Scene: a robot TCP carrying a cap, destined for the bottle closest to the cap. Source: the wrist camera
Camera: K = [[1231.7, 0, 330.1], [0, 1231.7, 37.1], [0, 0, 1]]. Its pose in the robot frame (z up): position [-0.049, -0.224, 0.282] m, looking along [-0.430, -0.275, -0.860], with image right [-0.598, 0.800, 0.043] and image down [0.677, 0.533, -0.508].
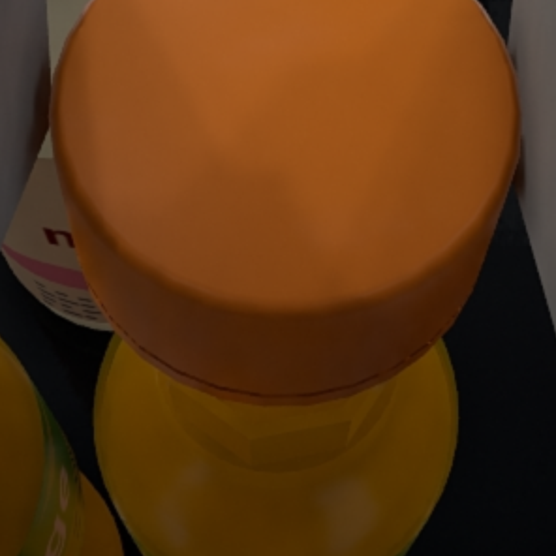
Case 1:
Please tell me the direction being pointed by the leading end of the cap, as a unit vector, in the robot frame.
[0.05, 0.02, -1.00]
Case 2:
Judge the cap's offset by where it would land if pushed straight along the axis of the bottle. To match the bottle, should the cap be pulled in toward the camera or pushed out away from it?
Pushed out
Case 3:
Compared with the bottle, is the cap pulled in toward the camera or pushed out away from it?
Pulled in
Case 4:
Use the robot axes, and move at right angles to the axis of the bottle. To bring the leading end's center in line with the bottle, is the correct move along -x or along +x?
-x
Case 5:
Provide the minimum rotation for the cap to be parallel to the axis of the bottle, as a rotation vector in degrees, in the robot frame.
[-1, 3, 0]
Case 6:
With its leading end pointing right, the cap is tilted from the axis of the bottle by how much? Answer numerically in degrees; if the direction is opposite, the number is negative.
-1
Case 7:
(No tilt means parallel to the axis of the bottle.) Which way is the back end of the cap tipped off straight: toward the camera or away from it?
The back end is tipped away from the camera.
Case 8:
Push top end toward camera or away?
toward
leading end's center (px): [282, 204]
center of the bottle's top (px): [279, 309]
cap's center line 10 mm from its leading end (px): [285, 143]
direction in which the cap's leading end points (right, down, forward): [-0.06, 0.56, 0.83]
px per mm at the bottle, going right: 9.5
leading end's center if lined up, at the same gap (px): [282, 167]
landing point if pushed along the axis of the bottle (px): [278, 339]
